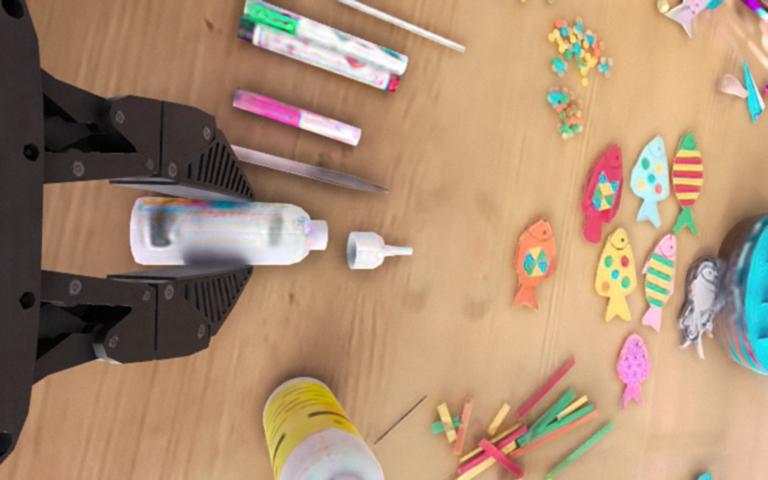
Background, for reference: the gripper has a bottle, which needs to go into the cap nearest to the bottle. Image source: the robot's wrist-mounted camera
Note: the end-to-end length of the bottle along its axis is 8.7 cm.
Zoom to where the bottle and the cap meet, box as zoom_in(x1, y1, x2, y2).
zoom_in(210, 180, 380, 350)
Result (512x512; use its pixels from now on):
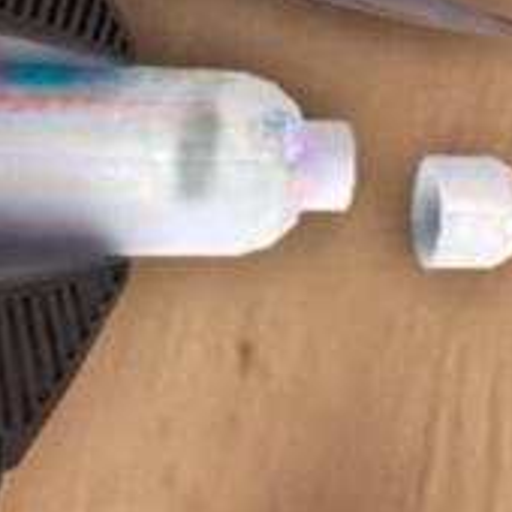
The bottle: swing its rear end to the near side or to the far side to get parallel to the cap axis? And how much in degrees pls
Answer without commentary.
0°
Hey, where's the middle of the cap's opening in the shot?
[427, 211]
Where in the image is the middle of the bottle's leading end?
[344, 166]
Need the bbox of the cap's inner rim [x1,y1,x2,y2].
[413, 164, 441, 258]
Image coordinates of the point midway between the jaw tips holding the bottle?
[50, 159]
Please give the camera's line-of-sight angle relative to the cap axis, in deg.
73°
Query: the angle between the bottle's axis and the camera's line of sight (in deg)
77°
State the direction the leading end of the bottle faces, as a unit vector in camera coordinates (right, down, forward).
[0.93, 0.02, 0.37]
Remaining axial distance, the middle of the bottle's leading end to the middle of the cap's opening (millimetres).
14.8 mm
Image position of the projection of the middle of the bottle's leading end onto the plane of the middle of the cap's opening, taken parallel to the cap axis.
[425, 168]
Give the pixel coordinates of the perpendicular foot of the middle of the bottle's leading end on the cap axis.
[345, 210]
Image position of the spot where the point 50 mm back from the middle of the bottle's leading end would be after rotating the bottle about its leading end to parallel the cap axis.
[38, 157]
